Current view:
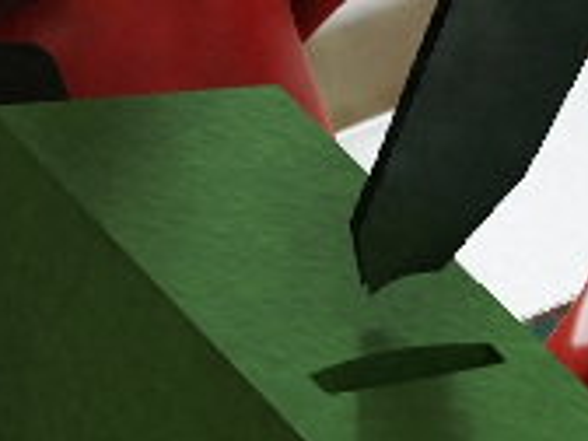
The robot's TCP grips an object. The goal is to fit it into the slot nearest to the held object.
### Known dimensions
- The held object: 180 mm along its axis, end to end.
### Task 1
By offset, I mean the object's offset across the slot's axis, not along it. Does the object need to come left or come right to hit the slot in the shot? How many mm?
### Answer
Right, 3 mm
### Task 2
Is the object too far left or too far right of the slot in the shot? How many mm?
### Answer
Left, 3 mm
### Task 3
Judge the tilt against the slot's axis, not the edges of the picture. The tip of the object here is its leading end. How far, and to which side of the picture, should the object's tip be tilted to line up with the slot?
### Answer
4° to the right
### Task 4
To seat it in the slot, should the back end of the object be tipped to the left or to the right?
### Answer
left
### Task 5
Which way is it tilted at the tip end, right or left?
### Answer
left
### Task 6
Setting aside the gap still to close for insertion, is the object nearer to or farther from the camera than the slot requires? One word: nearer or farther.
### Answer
farther
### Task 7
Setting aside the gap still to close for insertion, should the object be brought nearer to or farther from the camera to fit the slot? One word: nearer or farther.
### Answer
nearer
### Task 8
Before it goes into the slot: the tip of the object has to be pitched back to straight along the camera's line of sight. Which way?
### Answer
Toward the lens
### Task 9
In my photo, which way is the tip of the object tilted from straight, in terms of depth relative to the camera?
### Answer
Away from the camera
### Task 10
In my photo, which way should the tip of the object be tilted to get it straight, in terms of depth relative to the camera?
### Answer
Toward the camera
